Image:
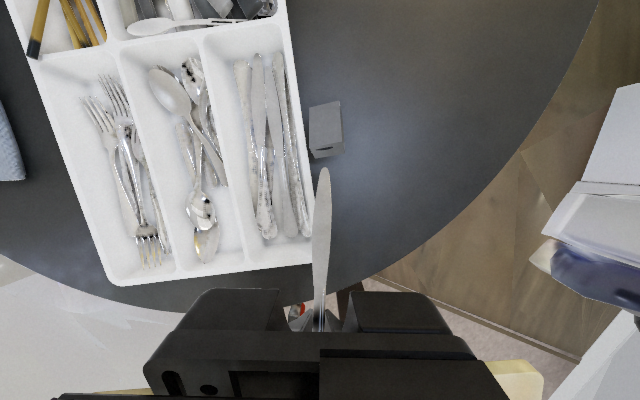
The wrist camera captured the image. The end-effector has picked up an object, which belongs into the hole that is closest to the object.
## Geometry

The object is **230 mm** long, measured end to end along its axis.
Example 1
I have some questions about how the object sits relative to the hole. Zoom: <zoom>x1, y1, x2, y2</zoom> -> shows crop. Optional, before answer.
<zoom>270, 120, 370, 220</zoom>
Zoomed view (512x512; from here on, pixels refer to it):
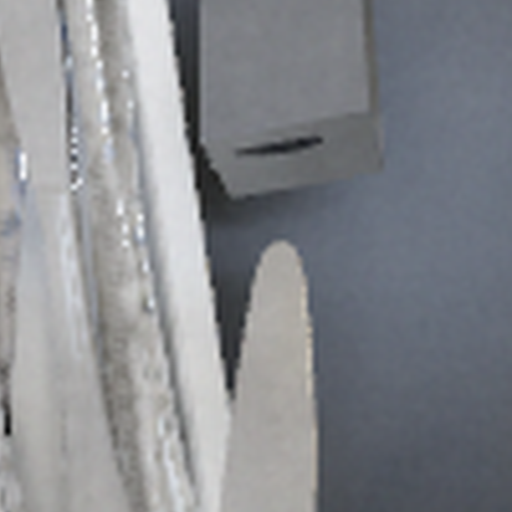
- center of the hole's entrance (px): (278, 148)
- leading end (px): (280, 242)
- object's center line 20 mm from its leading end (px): (277, 331)
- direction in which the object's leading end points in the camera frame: [0.04, -0.93, 0.37]
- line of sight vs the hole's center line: 53°
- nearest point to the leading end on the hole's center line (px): (280, 227)
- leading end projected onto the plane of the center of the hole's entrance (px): (277, 165)
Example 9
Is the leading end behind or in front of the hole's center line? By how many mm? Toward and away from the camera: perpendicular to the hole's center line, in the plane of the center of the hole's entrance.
5.6 mm behind
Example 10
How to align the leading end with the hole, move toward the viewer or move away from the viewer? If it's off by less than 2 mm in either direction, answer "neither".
toward
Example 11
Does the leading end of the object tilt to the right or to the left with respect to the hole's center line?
right
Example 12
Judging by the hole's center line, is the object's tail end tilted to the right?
no
